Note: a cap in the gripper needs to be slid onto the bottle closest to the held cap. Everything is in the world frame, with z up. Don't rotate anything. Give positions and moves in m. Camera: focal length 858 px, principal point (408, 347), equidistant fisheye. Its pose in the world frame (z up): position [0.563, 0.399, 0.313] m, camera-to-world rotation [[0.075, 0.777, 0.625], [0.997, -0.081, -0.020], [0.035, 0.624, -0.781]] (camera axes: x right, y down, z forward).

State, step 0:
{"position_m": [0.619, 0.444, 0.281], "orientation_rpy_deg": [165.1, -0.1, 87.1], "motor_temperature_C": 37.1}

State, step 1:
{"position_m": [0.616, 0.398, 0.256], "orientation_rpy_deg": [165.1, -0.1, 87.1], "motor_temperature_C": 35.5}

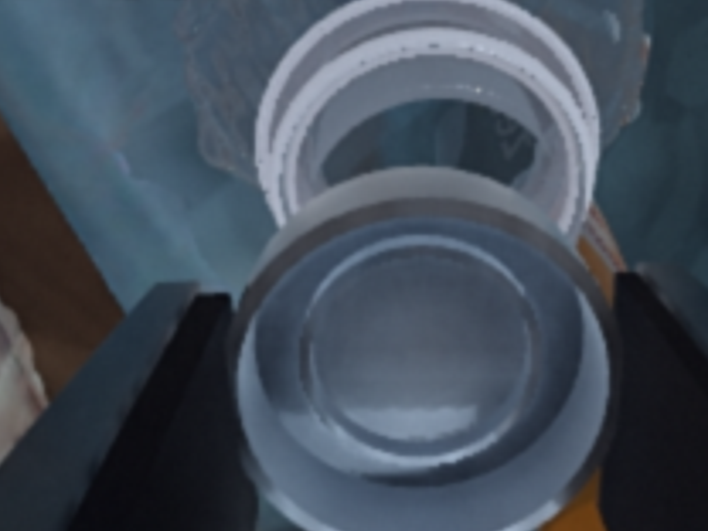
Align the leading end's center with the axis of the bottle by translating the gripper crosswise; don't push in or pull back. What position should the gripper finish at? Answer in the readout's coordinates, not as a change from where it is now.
[0.609, 0.401, 0.256]
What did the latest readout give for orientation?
[165.1, -0.1, 87.1]
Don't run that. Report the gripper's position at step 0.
[0.619, 0.444, 0.281]
